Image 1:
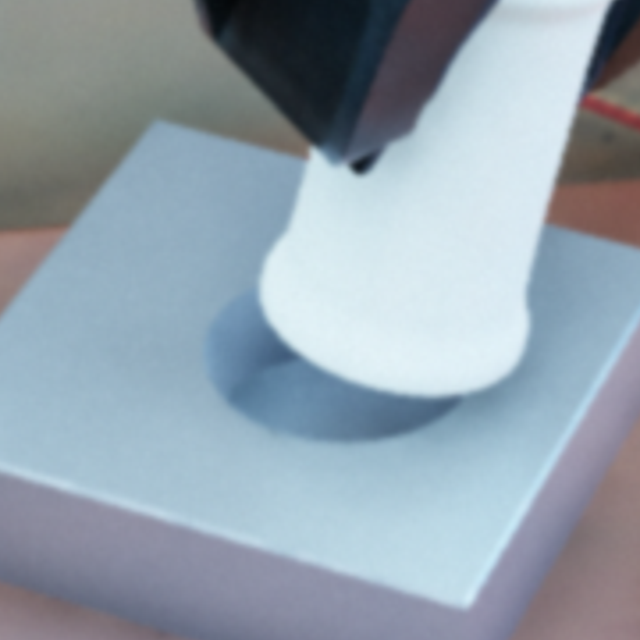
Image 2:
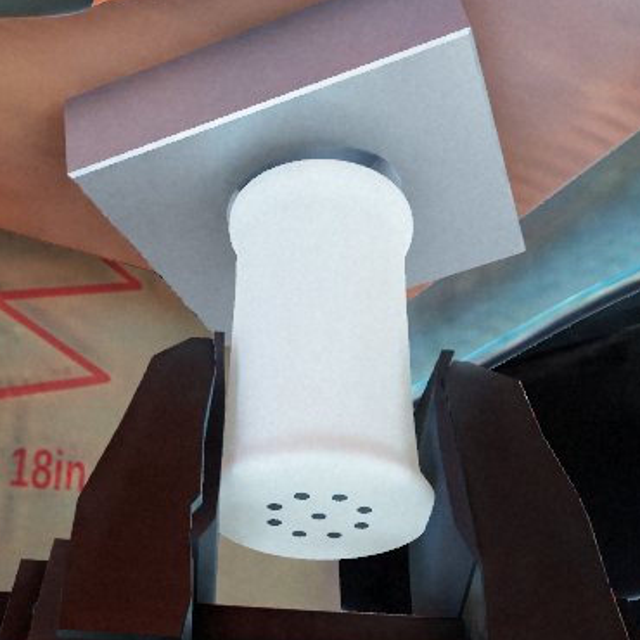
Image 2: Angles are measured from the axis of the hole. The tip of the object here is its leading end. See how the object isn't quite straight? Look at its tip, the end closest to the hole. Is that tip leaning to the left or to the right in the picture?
Right

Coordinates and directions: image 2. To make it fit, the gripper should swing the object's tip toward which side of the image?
Left

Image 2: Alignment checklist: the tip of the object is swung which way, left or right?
right

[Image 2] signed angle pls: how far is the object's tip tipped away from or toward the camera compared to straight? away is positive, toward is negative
+7°

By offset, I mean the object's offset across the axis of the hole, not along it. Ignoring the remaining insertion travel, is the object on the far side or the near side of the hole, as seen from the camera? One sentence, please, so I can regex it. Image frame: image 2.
It is on the near side.

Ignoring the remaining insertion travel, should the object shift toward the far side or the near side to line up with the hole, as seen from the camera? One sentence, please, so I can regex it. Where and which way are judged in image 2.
It should shift toward the far side.
